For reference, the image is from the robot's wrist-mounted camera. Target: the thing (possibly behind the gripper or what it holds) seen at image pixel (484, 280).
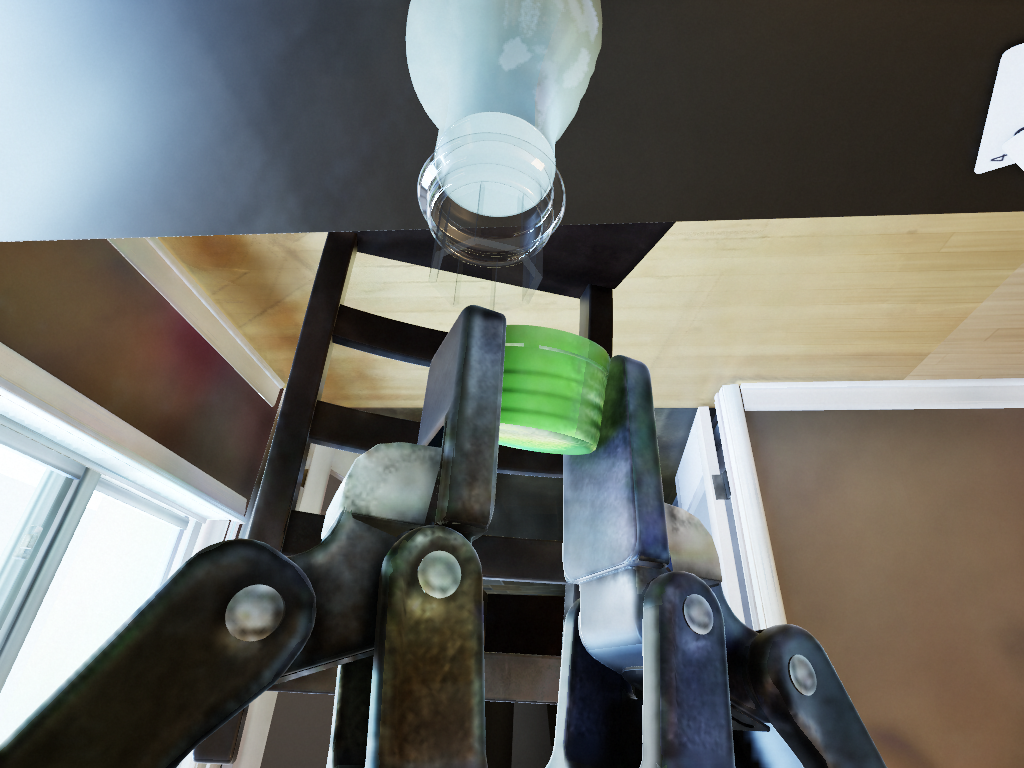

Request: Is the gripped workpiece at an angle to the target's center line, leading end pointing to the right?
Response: yes

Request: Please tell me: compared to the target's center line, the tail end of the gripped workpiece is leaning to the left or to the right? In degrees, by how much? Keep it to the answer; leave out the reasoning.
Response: left, 7°

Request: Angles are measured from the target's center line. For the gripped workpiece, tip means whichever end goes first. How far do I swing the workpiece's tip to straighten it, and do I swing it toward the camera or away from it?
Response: 17°, away from the camera

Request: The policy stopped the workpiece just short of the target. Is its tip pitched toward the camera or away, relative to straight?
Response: Its tip is pitched toward the camera.

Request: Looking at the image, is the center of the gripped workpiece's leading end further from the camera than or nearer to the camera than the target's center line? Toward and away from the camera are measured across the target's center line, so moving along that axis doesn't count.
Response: further

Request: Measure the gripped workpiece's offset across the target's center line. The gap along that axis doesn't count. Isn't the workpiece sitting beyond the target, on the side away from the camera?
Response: Yes

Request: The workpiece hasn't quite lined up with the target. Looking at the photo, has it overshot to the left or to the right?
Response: It has overshot to the right.

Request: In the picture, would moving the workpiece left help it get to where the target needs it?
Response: Yes
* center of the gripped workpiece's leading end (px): [541, 350]
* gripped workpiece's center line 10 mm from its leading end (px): [533, 401]
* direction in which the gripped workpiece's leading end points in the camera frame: [0.17, -0.96, 0.24]
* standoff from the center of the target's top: 8 mm
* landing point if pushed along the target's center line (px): [542, 317]
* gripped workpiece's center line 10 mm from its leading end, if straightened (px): [540, 396]
